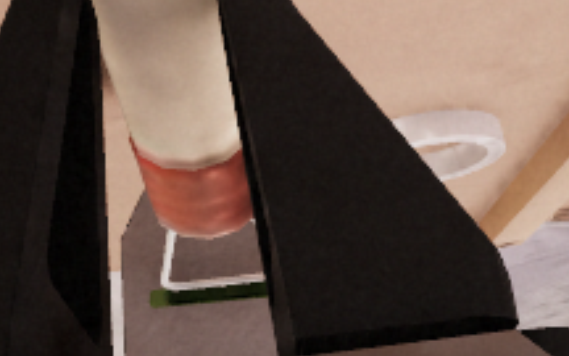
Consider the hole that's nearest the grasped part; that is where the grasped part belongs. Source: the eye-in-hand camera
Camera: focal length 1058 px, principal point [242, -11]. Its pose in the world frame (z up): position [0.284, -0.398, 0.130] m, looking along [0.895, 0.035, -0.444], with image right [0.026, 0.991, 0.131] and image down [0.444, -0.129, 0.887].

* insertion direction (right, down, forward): [0.02, 0.45, 0.90]
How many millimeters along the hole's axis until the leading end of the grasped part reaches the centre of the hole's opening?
Hard to tell from nearly end-on: about 0 to 22 mm. A look from the side would settle it.
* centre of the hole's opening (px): [230, 291]
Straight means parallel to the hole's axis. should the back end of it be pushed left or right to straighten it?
right
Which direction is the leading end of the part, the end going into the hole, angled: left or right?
right
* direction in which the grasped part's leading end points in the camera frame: [0.06, 0.57, 0.82]
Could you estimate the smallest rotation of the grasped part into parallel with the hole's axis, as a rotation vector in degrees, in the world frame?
[0, 9, -2]
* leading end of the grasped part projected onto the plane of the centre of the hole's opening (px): [228, 288]
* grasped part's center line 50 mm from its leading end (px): [211, 204]
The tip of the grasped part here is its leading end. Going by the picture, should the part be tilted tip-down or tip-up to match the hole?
tip-up
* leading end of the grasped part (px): [227, 282]
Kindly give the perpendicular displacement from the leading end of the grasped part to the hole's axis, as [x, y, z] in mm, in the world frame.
[0.0, 0.4, 0.8]
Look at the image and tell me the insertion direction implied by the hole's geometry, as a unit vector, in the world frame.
[1.00, -0.01, 0.00]
